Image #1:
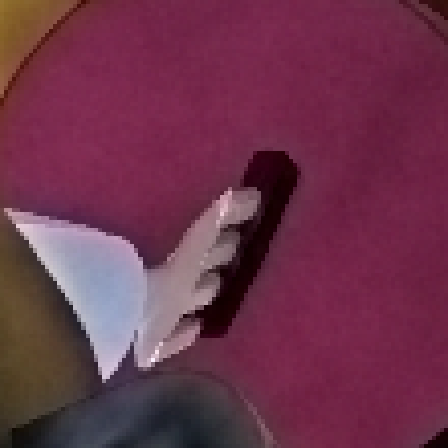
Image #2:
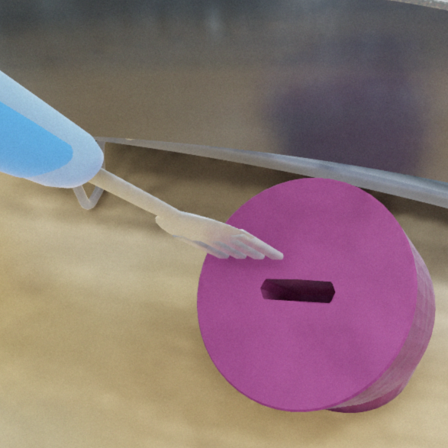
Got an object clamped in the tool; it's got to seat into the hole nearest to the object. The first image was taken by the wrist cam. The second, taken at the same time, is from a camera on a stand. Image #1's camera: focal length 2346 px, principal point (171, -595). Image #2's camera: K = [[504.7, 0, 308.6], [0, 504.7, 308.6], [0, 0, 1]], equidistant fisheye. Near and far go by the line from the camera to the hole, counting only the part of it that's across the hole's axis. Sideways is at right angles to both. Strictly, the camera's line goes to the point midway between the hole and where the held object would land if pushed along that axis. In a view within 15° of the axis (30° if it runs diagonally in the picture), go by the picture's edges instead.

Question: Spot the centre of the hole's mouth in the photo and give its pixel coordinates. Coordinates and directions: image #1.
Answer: (241, 242)
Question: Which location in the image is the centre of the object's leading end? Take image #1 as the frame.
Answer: (221, 266)
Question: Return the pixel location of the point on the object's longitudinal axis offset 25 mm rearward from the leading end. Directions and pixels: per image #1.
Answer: (170, 285)
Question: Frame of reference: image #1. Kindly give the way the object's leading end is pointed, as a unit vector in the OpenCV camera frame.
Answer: [0.22, 0.27, 0.94]
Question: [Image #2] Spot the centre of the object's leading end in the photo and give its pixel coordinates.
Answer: (250, 256)
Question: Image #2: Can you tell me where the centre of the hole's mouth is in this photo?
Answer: (296, 290)
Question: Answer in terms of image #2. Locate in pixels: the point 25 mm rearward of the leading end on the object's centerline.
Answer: (192, 226)
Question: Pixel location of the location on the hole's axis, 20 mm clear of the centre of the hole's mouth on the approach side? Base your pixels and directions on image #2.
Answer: (265, 276)
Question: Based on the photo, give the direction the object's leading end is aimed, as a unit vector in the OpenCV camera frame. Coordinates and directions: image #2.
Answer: [0.35, 0.14, 0.93]
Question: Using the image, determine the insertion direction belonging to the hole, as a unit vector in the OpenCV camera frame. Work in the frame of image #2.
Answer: [0.37, 0.14, 0.92]
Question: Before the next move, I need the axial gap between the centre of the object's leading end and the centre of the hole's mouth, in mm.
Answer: 28
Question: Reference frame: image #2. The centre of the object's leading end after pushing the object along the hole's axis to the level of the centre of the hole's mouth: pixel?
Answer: (296, 279)
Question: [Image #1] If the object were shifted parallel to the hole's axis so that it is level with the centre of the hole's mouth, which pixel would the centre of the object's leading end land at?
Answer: (266, 253)
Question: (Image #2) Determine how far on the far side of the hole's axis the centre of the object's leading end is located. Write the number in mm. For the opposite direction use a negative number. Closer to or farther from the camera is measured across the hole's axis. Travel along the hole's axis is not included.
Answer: +1
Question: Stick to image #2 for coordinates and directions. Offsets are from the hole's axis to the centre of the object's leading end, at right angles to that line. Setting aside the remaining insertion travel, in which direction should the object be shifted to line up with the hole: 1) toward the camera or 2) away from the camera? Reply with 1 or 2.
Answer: 1
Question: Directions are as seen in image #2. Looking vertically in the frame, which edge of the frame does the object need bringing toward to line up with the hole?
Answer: The bottom edge
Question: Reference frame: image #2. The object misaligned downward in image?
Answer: No
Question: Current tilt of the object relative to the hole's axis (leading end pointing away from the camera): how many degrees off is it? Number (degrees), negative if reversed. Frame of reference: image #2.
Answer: +1
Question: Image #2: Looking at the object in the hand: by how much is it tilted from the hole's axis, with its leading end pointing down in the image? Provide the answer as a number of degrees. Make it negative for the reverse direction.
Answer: +1
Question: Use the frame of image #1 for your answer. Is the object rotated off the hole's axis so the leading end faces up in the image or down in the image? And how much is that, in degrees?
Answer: 1° up
